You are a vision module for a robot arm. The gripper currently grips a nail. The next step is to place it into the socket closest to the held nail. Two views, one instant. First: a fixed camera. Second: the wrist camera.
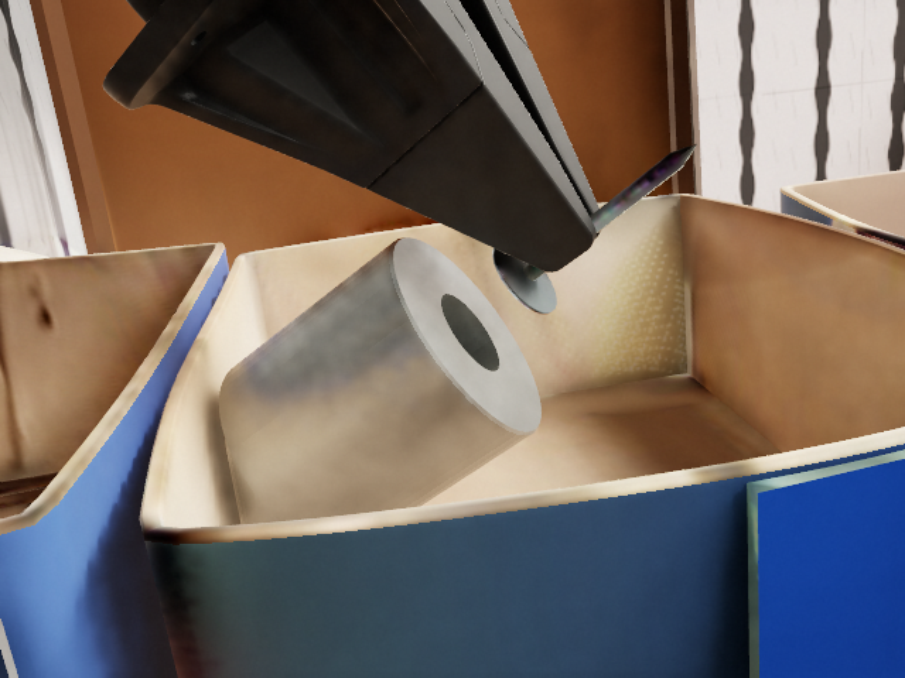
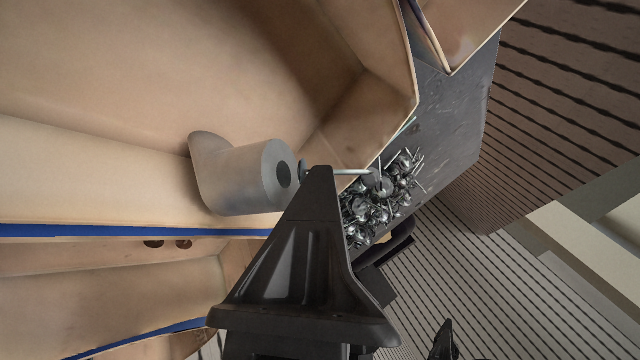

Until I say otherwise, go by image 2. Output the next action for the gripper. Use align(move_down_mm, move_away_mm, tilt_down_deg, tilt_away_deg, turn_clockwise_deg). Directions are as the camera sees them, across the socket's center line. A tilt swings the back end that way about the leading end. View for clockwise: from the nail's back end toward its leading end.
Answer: align(-0.1, 3.6, -9, -8, 0)
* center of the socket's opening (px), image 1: (470, 332)
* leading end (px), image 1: (519, 281)
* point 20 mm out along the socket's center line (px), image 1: (556, 270)
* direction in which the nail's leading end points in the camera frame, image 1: [-0.67, 0.53, 0.52]
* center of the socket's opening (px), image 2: (284, 174)
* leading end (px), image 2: (300, 172)
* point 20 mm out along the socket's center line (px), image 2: (314, 169)
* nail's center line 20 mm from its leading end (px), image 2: (335, 172)
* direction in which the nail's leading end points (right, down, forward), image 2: [-0.98, -0.01, 0.20]
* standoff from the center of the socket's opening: 12.5 mm
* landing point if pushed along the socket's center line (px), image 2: (281, 175)
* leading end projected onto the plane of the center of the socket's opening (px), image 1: (467, 319)
